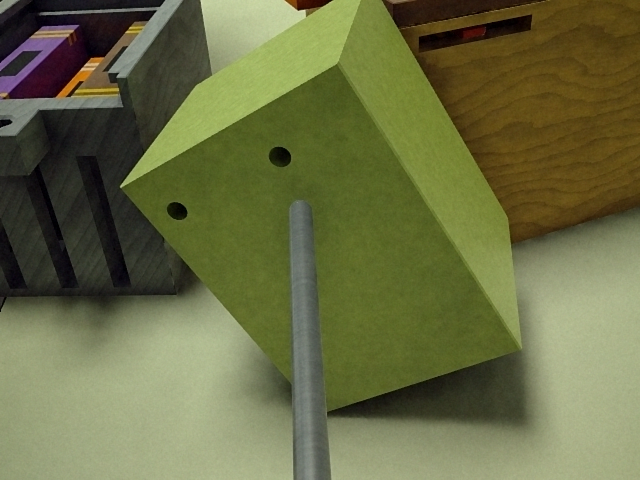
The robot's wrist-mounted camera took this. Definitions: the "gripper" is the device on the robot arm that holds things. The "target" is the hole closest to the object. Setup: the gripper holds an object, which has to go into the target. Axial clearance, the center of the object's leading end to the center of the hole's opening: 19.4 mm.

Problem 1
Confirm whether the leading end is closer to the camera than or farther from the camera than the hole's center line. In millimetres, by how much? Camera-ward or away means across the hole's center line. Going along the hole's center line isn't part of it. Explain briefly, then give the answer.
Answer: Leading end at (300, 205), hole at (279, 157)
Gap along the axis ≈ 19.4 mm
Pushed straight in, it lands at (316, 157)
Its miss has a component of 12.9 px closer to the camera
Scale that way ≈ 4.01 px/mm
Offset = 12.9 / 4.01 = 3.2 mm
Answer: 3.2 mm closer
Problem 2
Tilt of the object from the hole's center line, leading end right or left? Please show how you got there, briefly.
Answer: Leading end at (300, 205)
50 mm back along its center line: (308, 391)
If it were straight, that would be at (233, 404)
The difference has a component of 63.3 px right
At about 7.48 px/mm, that's 63.3 / 7.48 = 8.5 mm
Its tail end leans asin(8.5 / 50) = 10° that way, so its leading end points left
Answer: Left
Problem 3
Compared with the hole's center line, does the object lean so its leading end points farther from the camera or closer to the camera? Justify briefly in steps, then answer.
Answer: Leading end at (300, 205)
50 mm back along its center line: (308, 391)
If it were straight, that would be at (233, 404)
The difference has a component of 31.2 px closer to the camera
At about 5.0 px/mm, that's 31.2 / 5.0 = 6.2 mm
Its tail end leans asin(6.2 / 50) = 7° that way, so its leading end points farther from the camera
Answer: Farther
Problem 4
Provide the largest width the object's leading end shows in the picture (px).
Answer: 22
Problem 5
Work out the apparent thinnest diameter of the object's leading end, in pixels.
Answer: 19
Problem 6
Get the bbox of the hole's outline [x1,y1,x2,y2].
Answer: [268, 146, 291, 167]
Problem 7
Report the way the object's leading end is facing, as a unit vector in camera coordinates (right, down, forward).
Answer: [-0.05, -0.53, 0.85]
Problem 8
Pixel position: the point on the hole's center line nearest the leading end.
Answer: (259, 204)
